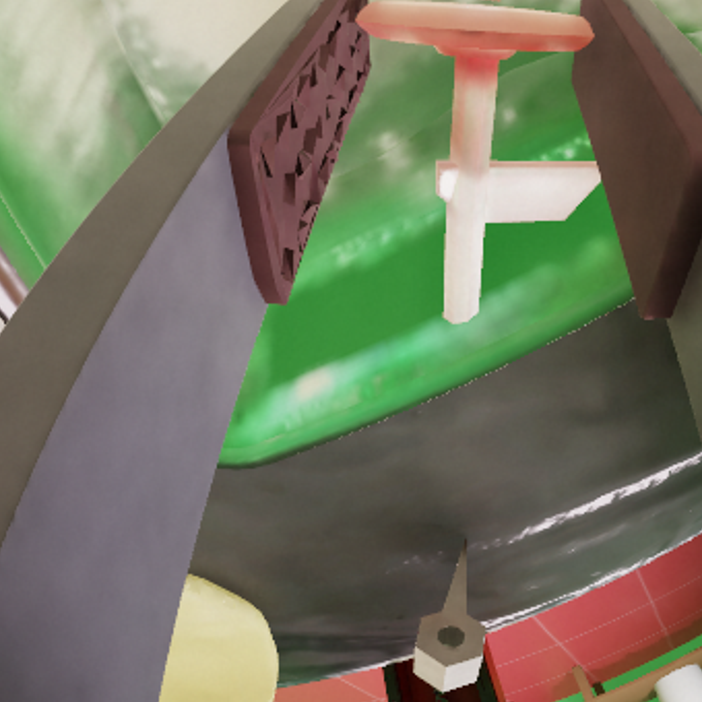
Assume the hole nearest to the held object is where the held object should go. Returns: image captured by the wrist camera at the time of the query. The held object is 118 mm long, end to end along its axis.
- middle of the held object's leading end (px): [460, 316]
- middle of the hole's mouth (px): [451, 636]
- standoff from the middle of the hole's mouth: 117.6 mm
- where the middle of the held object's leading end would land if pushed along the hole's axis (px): [433, 622]
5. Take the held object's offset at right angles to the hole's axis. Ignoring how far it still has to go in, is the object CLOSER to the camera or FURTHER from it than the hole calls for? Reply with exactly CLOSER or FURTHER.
FURTHER
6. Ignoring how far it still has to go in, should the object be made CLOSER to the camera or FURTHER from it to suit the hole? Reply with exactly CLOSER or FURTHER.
CLOSER
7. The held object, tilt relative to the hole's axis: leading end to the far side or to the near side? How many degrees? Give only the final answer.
1° to the far side
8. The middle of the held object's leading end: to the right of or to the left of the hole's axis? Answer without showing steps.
left
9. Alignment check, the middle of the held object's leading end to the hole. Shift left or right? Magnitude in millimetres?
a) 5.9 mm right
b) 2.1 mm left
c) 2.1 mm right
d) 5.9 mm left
a
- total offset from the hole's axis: 7.5 mm
